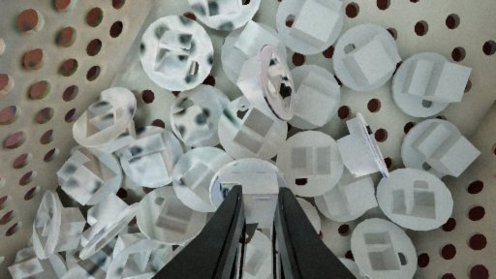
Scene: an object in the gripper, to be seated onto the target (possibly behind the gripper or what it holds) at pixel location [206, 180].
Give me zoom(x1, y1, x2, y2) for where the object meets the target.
zoom(90, 39, 330, 279)
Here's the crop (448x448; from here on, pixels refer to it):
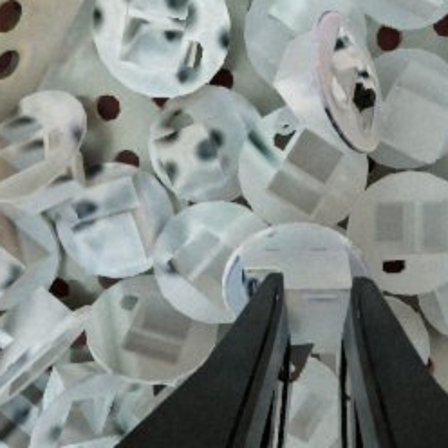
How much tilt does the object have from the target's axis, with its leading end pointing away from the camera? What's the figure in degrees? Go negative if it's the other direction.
-16
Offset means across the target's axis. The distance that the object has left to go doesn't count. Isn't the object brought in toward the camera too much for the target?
Yes
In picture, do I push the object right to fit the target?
No
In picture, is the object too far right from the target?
Yes
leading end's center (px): (296,282)
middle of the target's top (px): (217,263)
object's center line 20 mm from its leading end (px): (298,344)
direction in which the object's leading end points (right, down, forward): [-0.01, -0.42, 0.91]
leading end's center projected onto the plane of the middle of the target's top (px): (294,261)
